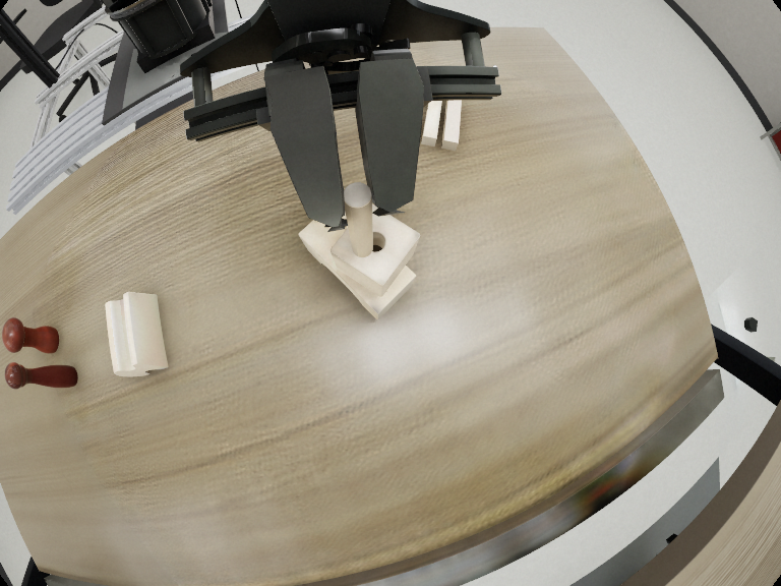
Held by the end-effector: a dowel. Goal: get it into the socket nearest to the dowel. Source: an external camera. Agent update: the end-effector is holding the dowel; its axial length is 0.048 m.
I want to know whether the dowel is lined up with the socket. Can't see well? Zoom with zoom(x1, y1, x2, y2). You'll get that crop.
zoom(320, 190, 430, 300)
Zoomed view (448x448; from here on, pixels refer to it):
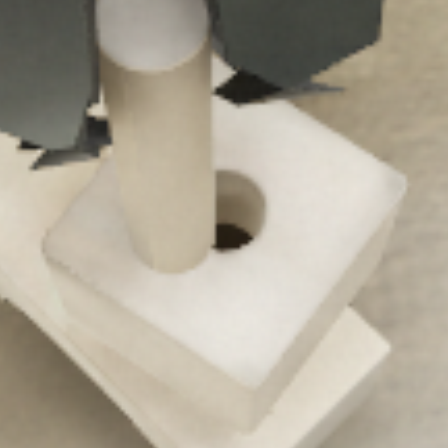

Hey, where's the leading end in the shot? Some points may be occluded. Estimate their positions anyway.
(172, 235)

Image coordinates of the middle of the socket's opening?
(222, 209)

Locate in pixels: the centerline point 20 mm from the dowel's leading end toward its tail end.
(165, 161)

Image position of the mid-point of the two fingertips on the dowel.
(168, 137)

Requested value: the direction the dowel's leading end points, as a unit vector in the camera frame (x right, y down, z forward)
[-0.04, 0.22, 0.97]

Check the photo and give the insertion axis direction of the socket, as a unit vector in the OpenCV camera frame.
[-0.04, 0.19, 0.98]

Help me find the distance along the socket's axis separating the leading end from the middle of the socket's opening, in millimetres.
0.4

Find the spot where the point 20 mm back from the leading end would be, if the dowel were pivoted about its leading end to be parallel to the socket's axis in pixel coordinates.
(164, 169)

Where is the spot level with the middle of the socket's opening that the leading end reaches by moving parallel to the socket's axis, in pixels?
(172, 236)

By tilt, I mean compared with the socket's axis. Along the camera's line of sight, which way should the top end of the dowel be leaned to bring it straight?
Toward the camera

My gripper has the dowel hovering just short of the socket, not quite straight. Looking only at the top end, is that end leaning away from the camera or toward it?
Away from the camera.

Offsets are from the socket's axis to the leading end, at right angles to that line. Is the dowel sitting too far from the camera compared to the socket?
No

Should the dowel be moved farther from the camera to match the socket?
Yes
